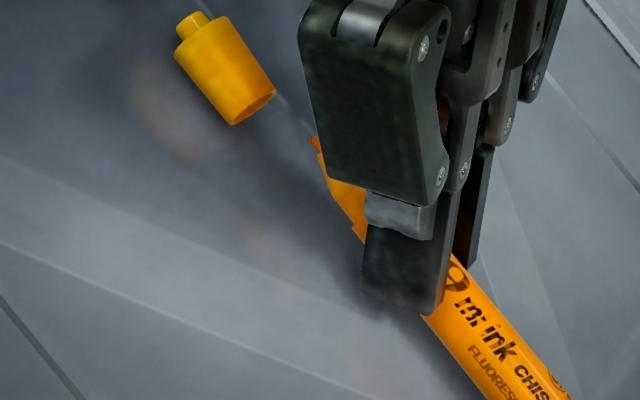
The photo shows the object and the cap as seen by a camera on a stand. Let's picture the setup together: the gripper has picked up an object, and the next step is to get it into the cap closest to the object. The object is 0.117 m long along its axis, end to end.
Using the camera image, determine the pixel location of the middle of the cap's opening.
(253, 107)
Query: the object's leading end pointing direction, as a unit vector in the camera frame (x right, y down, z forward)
[-0.63, -0.78, -0.04]
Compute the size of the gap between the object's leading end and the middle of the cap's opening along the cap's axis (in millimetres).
16.0
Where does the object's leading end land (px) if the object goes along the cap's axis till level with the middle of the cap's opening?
(278, 88)
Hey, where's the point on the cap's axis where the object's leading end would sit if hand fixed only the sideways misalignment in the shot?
(287, 154)
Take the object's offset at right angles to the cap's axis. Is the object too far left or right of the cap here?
right
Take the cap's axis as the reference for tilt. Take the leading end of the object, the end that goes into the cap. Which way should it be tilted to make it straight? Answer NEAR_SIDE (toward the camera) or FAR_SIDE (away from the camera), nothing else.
FAR_SIDE
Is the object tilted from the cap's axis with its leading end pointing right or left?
left
